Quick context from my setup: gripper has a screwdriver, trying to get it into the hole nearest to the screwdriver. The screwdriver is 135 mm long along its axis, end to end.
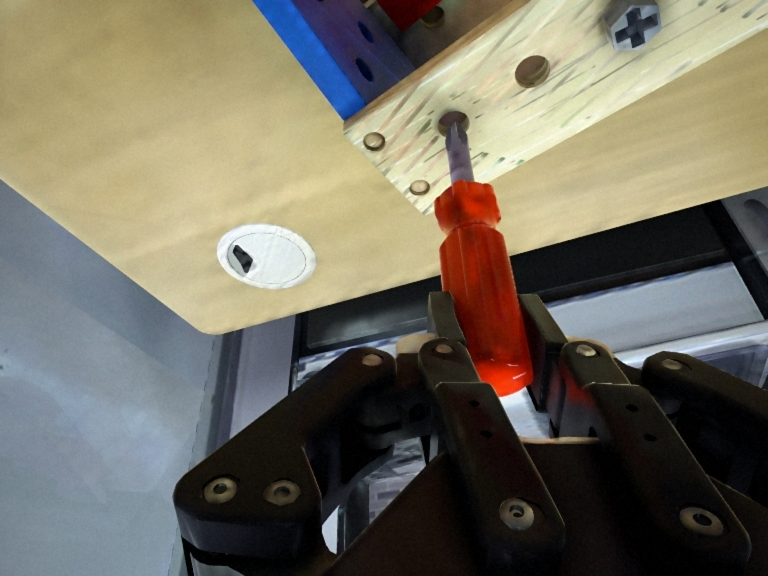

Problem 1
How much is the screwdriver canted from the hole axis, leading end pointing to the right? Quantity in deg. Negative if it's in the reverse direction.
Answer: +1

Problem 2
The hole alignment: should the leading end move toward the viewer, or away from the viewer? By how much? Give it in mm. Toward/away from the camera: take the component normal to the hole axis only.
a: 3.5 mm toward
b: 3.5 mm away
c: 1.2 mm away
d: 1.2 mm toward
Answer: b

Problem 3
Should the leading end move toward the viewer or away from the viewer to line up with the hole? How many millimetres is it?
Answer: Away, 3.5 mm

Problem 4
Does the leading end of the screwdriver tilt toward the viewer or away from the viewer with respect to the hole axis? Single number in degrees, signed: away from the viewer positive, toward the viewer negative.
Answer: +3

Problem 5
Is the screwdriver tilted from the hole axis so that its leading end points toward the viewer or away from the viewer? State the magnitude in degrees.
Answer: Away, 3°
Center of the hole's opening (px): (453, 125)
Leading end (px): (454, 125)
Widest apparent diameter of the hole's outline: 32 px
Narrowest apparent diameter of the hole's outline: 26 px
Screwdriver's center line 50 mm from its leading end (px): (464, 195)
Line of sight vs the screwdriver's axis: 33°
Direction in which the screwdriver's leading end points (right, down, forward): [0.01, -0.76, 0.65]
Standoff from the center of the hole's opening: 5.1 mm
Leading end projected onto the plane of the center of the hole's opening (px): (453, 118)
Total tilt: 3°
